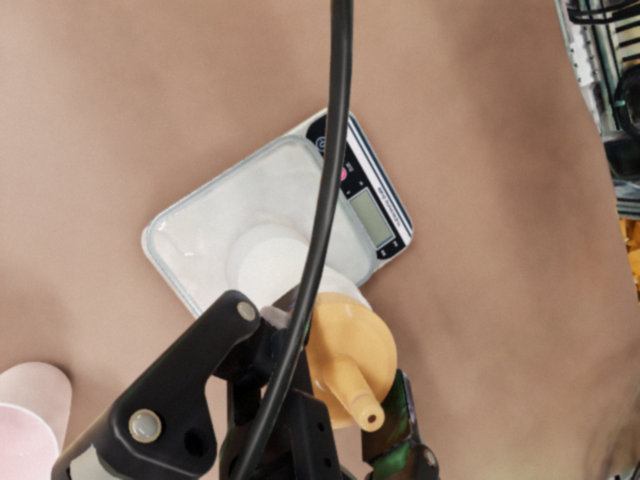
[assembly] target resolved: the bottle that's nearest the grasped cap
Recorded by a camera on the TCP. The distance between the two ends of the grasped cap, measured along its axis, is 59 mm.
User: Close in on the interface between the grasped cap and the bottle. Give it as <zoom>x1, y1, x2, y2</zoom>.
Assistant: <zoom>200, 230, 440, 470</zoom>
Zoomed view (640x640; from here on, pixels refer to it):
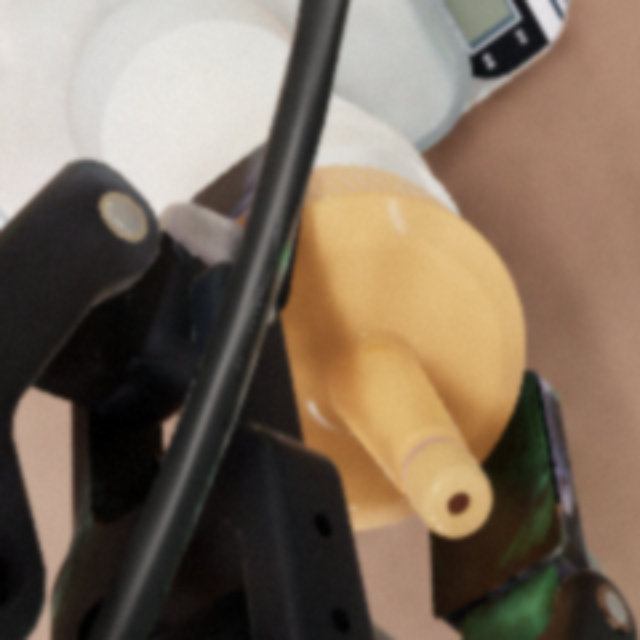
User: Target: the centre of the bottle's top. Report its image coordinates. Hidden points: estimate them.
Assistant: (321, 253)
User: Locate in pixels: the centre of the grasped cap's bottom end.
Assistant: (333, 323)
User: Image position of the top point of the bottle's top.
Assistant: (321, 119)
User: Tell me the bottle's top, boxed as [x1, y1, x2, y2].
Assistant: [187, 119, 446, 381]
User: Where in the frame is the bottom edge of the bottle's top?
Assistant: (320, 381)
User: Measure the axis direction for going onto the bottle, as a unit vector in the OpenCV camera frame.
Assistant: [-0.29, -0.15, 0.94]
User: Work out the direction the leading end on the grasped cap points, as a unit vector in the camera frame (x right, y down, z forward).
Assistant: [-0.23, -0.11, 0.97]
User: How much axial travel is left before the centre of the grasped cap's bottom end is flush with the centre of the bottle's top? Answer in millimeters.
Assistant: 22 mm
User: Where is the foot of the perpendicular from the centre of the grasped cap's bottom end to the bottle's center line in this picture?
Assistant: (360, 298)
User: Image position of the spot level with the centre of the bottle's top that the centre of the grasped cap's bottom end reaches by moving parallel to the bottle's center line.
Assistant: (296, 274)
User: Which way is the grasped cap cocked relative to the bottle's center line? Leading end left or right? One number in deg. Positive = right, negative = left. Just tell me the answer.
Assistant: 3.5
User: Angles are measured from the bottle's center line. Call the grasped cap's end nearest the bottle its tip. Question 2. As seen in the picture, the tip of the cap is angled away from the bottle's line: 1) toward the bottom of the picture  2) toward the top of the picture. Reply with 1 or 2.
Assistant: 1
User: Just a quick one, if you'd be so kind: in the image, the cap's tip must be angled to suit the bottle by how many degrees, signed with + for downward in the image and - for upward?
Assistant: -2.8°
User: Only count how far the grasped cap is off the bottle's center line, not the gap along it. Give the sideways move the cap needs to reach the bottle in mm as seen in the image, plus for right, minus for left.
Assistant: +5 mm
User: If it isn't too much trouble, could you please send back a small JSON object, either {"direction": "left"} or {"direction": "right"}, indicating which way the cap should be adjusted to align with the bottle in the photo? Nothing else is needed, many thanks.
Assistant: {"direction": "right"}
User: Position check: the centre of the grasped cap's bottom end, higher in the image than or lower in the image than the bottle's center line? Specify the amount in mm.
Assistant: 4 mm lower
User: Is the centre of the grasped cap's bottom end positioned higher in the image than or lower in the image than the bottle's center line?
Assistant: Lower
